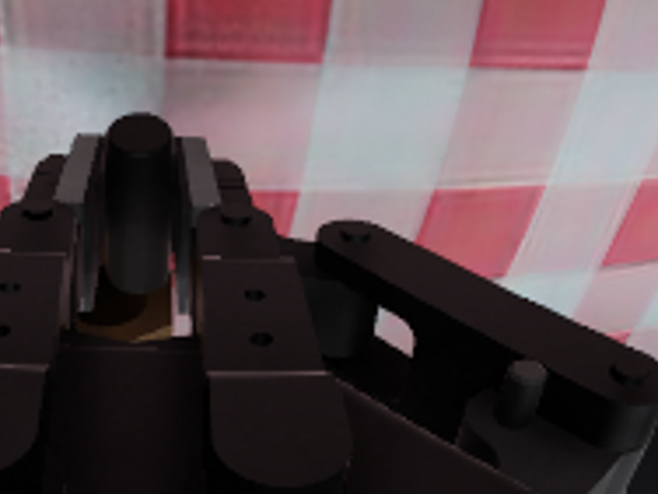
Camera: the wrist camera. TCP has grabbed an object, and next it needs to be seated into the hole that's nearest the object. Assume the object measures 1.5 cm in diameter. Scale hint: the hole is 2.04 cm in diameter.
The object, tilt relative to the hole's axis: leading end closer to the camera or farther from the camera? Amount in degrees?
5° farther

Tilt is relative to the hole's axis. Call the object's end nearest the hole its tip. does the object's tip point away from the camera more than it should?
yes

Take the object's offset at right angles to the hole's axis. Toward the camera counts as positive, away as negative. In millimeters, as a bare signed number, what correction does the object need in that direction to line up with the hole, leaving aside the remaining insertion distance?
3.0

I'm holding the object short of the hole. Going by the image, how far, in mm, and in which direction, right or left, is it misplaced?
7.6 mm, right
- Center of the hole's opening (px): (106, 294)
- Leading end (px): (138, 269)
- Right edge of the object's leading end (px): (170, 268)
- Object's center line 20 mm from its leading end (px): (138, 211)
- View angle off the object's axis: 40°
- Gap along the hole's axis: 5.4 mm
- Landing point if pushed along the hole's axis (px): (138, 285)
